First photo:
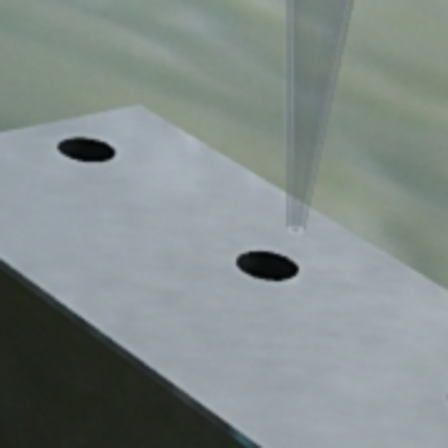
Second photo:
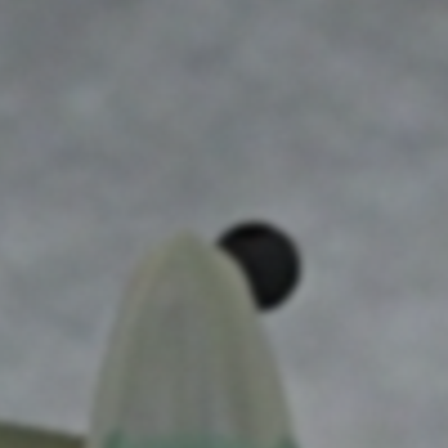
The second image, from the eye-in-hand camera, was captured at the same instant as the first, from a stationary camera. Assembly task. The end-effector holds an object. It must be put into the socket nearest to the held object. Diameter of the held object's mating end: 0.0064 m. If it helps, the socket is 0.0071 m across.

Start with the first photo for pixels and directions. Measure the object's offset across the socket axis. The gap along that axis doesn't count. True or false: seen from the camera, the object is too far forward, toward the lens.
True
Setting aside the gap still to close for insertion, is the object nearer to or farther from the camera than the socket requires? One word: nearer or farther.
nearer
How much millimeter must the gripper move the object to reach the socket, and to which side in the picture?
2.4 mm to the left
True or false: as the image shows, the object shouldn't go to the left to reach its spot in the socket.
False
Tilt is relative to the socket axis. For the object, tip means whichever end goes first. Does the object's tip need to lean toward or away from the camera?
It needs to lean toward the camera.
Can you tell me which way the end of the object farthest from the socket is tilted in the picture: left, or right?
Left
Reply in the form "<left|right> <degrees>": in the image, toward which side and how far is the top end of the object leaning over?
left 3
